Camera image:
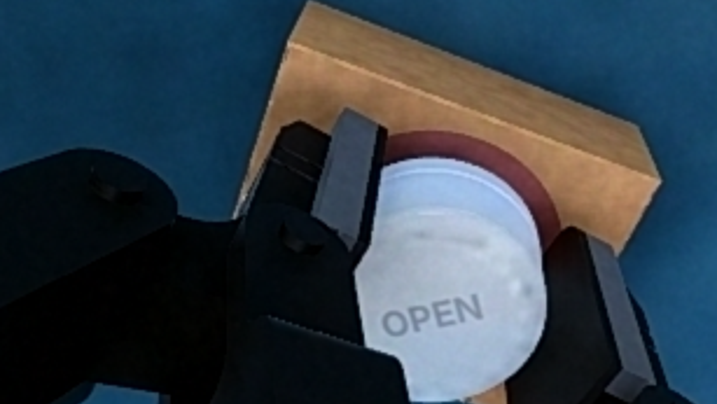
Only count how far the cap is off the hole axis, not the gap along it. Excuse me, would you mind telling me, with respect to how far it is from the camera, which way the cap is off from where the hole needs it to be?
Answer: Too near the camera
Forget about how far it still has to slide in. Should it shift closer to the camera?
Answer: No
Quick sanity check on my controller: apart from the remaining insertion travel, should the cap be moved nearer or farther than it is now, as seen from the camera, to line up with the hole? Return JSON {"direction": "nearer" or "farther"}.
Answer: {"direction": "farther"}
